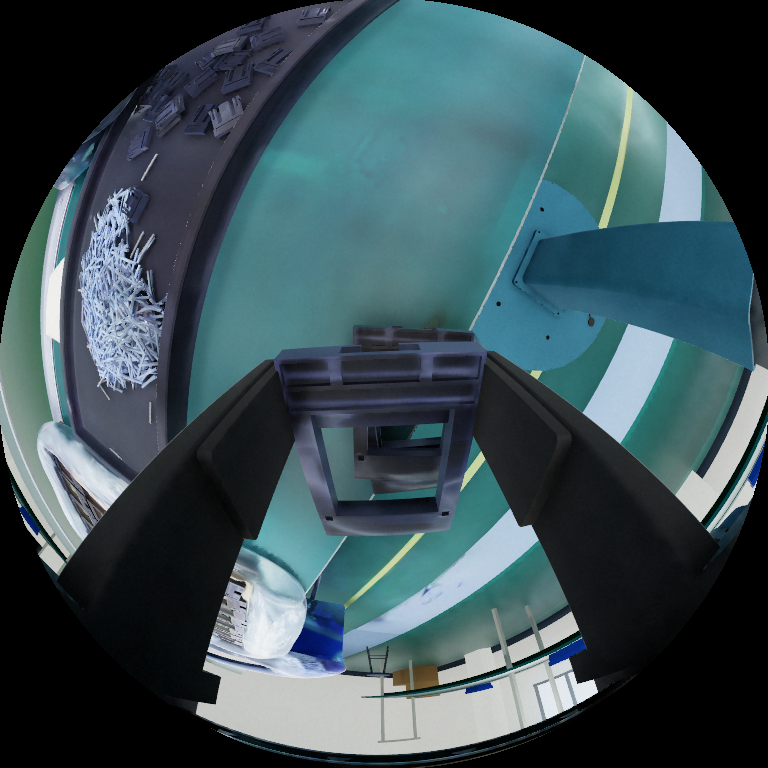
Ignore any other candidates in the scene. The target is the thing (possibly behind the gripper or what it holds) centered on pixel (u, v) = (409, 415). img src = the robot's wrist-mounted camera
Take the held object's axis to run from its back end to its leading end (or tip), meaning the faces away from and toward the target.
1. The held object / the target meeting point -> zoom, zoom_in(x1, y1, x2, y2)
zoom_in(110, 220, 530, 640)
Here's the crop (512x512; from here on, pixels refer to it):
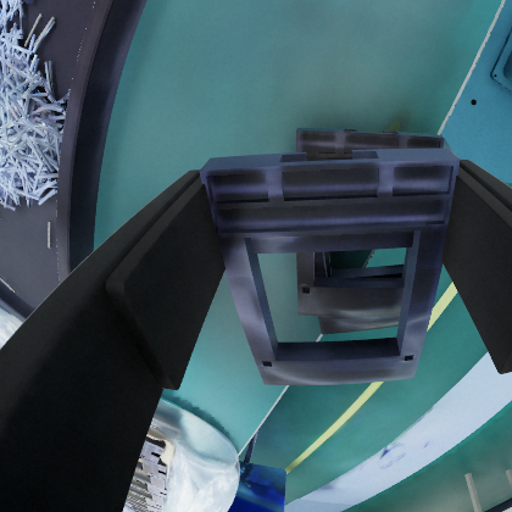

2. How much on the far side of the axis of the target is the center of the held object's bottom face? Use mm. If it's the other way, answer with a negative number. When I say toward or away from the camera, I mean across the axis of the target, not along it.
-5.0

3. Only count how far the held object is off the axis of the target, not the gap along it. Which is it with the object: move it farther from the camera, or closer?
Move it farther from the camera, 5.0 mm.

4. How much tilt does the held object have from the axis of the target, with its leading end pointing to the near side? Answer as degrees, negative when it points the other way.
7

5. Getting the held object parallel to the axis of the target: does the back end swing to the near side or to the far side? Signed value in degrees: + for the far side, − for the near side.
-7

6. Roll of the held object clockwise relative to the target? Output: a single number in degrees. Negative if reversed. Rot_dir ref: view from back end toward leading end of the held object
-4

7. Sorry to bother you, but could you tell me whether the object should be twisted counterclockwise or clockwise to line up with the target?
Clockwise
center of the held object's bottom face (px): [334, 289]
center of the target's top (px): [364, 237]
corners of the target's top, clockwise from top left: [294, 129], [445, 137], [414, 316], [297, 315]
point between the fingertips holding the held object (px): [331, 212]
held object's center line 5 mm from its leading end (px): [335, 302]
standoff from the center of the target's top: 37.5 mm
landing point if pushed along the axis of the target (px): [333, 229]
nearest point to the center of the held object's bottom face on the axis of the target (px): [377, 298]
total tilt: 7°
